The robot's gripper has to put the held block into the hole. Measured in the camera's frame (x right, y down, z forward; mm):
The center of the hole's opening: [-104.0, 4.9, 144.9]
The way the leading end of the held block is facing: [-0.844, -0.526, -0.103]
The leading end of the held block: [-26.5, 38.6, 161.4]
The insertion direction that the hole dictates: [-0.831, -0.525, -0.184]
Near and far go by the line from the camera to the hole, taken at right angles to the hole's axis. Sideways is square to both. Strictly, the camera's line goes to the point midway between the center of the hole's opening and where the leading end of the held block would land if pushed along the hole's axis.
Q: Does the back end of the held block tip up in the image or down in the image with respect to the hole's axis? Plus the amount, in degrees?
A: 1° down

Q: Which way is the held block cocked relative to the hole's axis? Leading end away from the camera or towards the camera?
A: away

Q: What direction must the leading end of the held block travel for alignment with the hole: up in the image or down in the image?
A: down

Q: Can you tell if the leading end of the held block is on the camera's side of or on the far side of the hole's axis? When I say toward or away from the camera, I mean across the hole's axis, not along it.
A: camera's side
